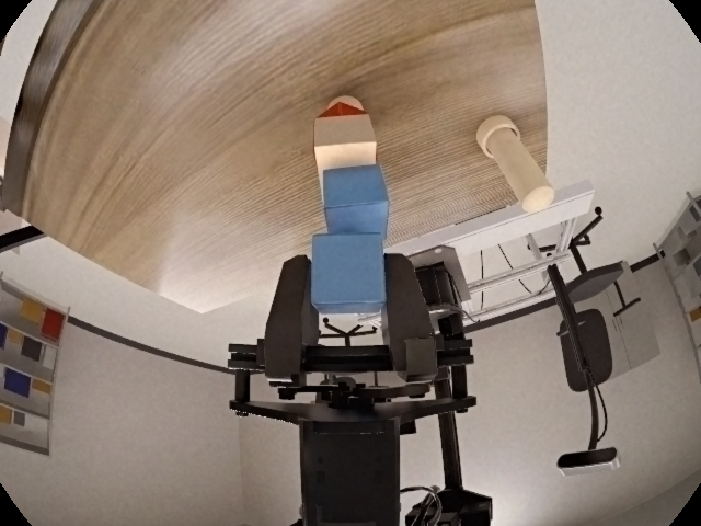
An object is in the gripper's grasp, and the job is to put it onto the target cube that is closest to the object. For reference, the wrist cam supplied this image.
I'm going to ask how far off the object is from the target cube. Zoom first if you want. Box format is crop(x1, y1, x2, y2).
crop(280, 170, 440, 330)
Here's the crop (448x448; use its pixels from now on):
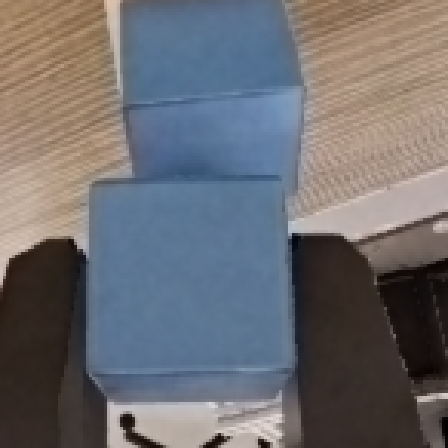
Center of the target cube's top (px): (216, 155)
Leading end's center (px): (187, 211)
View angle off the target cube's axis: 52°
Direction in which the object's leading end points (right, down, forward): [-0.02, -0.95, 0.30]
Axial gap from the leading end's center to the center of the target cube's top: 11.2 mm
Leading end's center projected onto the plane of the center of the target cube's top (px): (182, 158)
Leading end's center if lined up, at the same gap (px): (223, 209)
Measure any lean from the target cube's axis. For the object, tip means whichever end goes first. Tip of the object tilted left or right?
Right
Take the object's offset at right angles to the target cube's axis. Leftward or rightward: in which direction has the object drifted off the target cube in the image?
Leftward
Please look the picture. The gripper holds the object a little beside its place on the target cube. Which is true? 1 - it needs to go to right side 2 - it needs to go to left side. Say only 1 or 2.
1
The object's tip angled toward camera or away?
toward
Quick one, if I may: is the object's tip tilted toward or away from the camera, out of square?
Toward
